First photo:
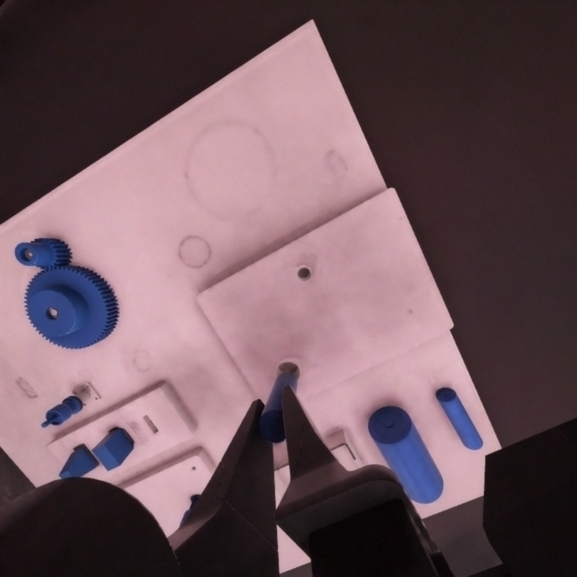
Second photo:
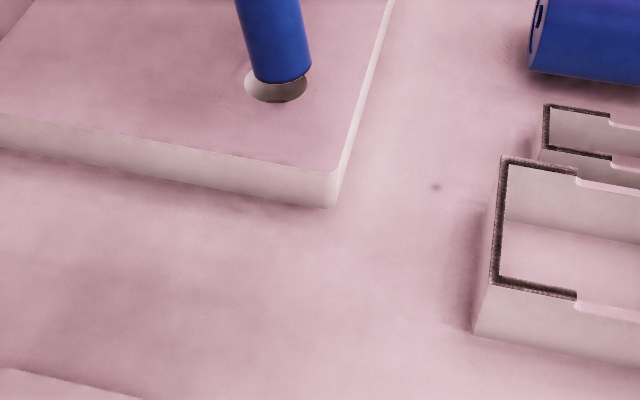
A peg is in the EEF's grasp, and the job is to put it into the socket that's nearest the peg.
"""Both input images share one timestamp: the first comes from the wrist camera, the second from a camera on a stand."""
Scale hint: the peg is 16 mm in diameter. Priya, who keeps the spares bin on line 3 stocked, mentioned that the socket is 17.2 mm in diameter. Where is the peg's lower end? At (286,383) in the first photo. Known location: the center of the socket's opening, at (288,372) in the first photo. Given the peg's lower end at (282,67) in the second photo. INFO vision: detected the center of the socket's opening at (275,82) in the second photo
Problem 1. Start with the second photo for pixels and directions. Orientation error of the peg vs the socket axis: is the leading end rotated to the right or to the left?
right
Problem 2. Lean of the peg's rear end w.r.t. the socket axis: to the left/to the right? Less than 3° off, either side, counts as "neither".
left
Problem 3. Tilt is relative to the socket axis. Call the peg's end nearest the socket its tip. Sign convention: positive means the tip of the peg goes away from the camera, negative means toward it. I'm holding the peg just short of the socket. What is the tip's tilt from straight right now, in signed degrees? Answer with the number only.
-4
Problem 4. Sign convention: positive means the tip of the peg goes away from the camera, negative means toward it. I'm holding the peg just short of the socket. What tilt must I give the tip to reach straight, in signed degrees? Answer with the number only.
4
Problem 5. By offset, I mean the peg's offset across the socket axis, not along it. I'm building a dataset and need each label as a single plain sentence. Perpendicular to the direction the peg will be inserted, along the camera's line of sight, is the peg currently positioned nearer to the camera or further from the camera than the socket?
It is positioned nearer to the camera.
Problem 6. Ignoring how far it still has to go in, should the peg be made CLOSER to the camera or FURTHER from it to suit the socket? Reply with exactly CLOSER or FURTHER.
FURTHER
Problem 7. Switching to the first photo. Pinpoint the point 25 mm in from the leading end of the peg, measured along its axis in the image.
(281,401)
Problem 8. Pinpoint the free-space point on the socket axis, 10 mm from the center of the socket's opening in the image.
(287,380)
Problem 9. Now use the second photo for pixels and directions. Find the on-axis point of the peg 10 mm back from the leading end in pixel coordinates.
(275,35)
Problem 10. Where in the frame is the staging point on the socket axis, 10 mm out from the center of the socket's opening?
(275,53)
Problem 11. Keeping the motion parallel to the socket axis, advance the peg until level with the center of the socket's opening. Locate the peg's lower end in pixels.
(283,89)
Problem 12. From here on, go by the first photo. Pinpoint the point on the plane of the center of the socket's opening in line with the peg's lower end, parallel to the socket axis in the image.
(286,377)
